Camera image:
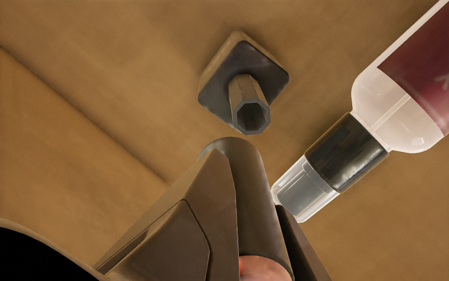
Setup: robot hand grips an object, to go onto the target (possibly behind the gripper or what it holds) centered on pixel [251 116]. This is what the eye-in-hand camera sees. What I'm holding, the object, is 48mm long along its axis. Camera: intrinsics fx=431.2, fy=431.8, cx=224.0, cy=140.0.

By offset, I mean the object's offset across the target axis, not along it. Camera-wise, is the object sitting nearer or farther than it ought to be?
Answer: farther
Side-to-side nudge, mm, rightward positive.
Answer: 8.8 mm
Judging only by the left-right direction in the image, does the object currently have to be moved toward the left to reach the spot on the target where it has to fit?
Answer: No
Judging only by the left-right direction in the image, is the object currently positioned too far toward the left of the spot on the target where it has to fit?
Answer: Yes
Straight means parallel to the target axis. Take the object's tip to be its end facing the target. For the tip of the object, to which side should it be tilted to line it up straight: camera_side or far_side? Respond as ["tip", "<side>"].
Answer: ["tip", "far_side"]
